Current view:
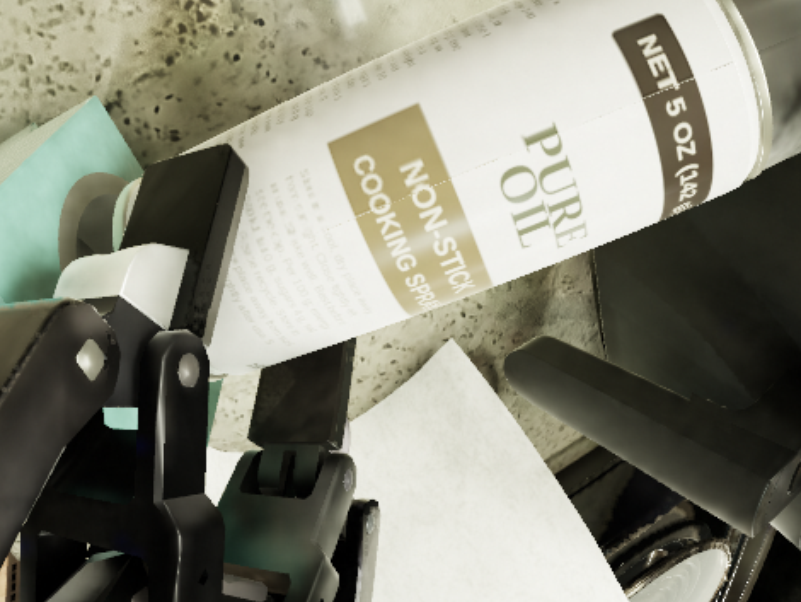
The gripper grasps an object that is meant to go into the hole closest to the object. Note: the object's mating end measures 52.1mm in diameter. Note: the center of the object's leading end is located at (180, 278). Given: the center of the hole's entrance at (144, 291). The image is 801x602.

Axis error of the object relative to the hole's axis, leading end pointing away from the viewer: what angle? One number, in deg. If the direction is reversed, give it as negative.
2

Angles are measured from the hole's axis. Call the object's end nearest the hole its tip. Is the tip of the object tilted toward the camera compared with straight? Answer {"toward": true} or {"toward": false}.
{"toward": false}

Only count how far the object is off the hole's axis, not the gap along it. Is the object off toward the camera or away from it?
toward

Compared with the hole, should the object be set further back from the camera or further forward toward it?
Further back

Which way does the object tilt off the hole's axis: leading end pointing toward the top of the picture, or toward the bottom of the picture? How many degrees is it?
Down, 1 deg
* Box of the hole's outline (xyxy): [76, 193, 198, 394]
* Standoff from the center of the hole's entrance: 14.2 mm
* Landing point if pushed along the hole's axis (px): (131, 297)
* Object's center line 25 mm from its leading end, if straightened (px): (274, 242)
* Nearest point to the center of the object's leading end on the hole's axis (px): (191, 273)
